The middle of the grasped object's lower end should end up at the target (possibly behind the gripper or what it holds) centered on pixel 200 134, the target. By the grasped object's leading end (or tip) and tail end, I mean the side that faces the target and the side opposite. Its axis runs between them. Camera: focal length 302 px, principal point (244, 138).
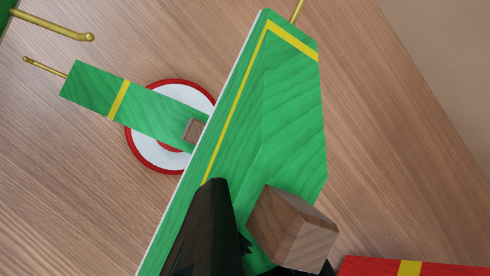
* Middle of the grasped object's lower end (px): (220, 159)
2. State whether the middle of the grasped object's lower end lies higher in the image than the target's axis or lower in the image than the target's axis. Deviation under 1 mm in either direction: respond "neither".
Lower
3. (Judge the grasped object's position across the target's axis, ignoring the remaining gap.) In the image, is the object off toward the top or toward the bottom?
Bottom
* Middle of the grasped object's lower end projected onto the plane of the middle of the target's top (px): (206, 150)
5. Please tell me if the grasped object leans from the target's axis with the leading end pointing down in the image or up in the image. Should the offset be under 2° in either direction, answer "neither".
Up
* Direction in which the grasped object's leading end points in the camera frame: [-0.38, -0.25, 0.89]
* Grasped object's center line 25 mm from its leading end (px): (241, 179)
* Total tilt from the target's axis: 13°
